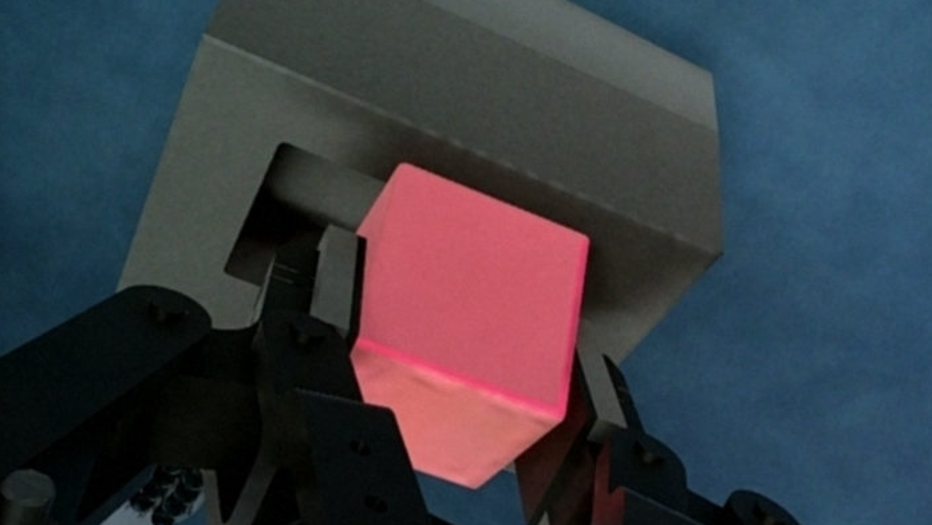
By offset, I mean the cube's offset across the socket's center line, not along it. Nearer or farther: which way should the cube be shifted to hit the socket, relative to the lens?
Farther

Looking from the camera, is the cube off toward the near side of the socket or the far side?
Near side

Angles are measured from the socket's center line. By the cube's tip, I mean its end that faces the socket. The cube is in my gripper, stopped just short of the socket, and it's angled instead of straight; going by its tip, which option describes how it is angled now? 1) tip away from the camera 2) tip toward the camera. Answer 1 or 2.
2

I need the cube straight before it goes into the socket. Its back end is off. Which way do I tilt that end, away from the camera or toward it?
Toward the camera.

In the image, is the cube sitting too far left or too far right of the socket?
Right

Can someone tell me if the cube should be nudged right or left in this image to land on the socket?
It should be nudged left.
